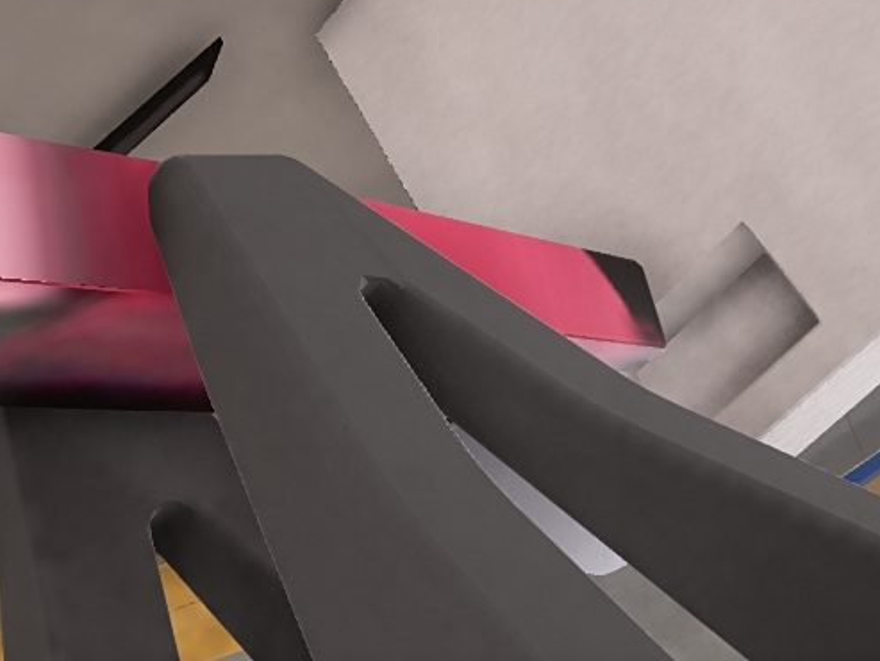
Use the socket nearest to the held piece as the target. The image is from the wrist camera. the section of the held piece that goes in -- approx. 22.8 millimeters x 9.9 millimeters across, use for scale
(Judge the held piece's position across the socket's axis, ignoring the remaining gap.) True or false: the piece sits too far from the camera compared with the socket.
True
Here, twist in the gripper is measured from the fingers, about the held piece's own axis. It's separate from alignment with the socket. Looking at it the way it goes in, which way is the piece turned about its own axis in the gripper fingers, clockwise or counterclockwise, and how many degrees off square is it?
19° clockwise
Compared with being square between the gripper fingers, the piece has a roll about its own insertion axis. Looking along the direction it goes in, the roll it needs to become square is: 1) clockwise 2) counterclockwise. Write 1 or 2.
2
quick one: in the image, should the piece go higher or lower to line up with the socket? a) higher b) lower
a
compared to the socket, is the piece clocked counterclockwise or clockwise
clockwise
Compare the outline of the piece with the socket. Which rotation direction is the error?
Clockwise
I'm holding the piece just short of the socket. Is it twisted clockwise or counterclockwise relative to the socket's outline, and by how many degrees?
Clockwise, 18 degrees.
